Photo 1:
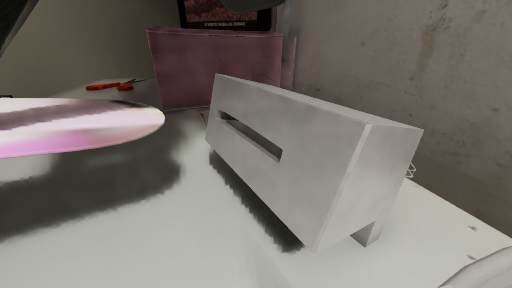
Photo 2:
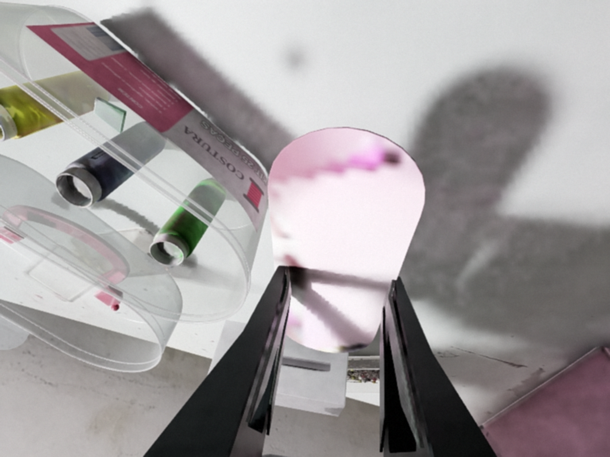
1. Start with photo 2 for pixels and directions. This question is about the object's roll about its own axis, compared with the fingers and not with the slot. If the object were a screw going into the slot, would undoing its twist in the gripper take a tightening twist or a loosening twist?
It would take a loosening twist of 3 degrees.
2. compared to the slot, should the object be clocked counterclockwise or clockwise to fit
counterclockwise
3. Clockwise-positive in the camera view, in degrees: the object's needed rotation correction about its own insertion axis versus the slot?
-2°
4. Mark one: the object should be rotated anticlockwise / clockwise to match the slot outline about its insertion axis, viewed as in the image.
anticlockwise
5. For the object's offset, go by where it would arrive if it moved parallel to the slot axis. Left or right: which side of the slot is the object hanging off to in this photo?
right
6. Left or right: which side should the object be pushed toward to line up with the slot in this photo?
left
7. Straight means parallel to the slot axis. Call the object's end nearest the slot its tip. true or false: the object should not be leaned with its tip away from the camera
false
